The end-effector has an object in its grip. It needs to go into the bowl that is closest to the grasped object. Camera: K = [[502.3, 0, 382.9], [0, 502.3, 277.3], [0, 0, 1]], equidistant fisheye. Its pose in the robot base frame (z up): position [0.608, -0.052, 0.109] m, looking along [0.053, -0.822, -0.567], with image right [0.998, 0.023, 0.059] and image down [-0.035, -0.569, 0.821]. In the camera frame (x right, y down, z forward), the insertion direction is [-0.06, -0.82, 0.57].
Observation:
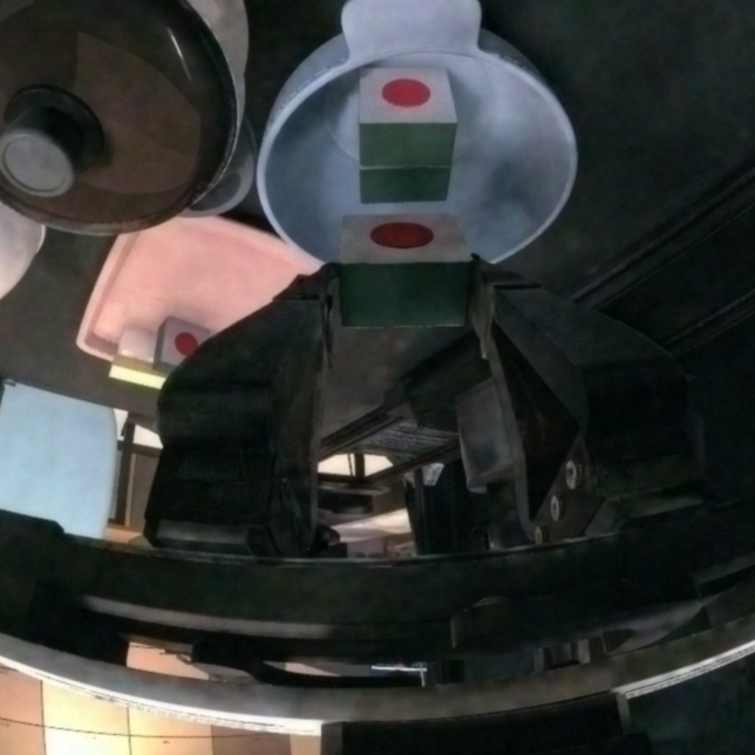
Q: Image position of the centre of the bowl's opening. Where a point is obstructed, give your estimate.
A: (421, 191)
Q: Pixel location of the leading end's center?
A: (398, 242)
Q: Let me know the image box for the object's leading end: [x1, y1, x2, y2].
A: [343, 213, 452, 269]
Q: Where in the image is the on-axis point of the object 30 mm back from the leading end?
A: (403, 285)
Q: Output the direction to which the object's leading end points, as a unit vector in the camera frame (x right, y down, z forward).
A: [-0.03, -0.47, 0.88]
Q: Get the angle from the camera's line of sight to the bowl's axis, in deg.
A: 46°
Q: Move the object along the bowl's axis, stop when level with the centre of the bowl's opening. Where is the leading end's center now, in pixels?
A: (393, 191)
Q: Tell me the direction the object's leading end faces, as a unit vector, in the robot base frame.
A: [0.04, -0.46, -0.89]
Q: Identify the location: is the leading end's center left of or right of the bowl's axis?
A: left
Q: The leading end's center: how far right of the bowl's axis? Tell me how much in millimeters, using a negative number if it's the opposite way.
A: -10
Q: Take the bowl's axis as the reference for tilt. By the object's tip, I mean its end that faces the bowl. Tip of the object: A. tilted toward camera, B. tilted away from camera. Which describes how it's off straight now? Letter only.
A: B
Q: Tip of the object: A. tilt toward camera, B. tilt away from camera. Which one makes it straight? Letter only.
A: A
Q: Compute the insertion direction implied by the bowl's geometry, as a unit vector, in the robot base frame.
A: [0.00, 0.00, -1.00]
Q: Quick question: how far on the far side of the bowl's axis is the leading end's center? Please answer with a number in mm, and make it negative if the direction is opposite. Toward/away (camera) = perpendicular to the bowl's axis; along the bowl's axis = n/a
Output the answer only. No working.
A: -2
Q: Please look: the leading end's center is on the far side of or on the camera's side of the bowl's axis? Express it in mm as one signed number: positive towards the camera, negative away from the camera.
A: 2
